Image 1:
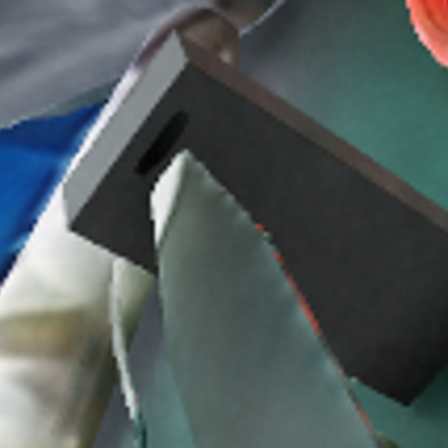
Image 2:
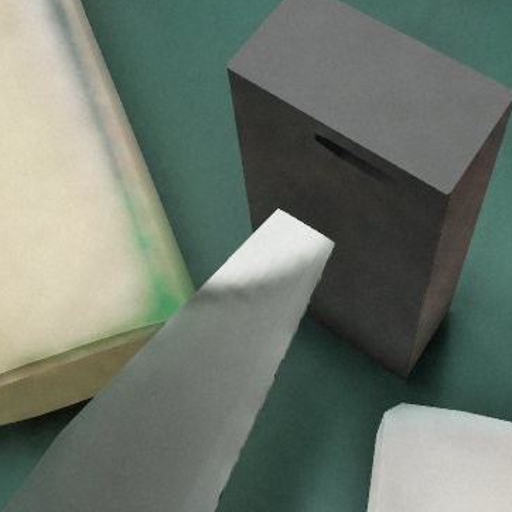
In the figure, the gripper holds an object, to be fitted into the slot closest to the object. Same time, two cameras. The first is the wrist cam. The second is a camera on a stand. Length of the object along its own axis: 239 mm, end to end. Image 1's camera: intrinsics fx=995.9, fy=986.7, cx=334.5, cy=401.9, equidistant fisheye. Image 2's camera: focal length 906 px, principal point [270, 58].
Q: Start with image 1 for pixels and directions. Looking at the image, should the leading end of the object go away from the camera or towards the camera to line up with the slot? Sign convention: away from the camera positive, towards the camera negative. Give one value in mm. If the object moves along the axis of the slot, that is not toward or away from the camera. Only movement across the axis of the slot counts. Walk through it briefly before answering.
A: Image 1: leading end at [171, 173], slot at [163, 144]
Image 2: leading end at [306, 226], slot at [354, 160]
Let g be the gap along the axis, d the offset away from image 1's camera, and s the offset to the right in image 1
s ≈ 0.0 mm
In image 1 it looks 4.4 mm out along the axis: 0.41 g + 0.91 d = 4.4
In image 2 it looks 9.7 mm out along the axis: 0.91 g + 0.38 d + 0.18 s = 9.7
Solving: g = 10.6 mm, d = 0.0 mm
Answer: 0.0
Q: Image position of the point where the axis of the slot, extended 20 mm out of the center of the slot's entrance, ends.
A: [178, 202]
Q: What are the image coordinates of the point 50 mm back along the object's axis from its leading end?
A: [271, 373]
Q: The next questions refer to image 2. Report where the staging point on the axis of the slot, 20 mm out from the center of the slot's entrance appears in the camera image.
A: [260, 287]
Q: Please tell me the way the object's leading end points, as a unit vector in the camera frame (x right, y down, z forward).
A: [0.53, -0.74, 0.42]
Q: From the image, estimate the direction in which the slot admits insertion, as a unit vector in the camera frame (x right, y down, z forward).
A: [0.58, -0.68, 0.45]
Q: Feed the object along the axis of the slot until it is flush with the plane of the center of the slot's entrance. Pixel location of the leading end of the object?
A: [354, 160]
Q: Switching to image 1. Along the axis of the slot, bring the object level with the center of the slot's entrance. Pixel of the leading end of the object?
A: [163, 144]
